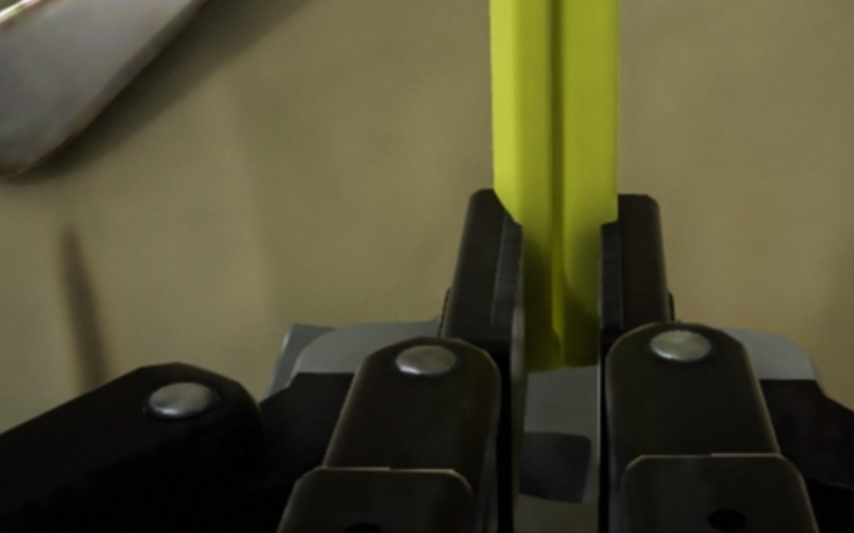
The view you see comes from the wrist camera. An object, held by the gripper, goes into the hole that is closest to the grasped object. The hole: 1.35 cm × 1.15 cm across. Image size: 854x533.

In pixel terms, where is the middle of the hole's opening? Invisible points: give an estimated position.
(541, 463)
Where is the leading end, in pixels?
(553, 353)
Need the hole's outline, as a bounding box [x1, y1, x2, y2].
[488, 431, 592, 503]
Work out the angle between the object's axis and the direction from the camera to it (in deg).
60
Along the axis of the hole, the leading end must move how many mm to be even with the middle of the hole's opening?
13.8 mm
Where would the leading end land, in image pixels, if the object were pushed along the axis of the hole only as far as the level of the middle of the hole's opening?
(538, 459)
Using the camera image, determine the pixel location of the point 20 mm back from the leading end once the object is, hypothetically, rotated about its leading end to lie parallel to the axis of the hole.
(577, 186)
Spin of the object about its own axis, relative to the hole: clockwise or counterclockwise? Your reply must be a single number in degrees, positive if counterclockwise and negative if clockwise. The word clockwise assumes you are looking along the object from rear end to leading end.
17
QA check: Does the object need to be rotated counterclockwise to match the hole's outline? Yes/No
No
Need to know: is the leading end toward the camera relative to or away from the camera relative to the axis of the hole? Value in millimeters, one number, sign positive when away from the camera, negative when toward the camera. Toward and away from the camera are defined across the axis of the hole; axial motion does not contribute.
0.8
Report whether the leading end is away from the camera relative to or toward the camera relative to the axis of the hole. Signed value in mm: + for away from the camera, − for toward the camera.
0.8
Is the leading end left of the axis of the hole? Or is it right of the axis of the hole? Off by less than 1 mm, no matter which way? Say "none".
none
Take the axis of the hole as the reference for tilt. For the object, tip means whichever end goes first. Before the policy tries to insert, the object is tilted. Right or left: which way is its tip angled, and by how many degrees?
Right, 7 degrees
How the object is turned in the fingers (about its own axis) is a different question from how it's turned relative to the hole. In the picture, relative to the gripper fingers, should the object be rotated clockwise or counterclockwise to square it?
It should be rotated clockwise.
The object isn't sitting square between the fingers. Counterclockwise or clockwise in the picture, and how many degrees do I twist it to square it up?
Clockwise, 17°
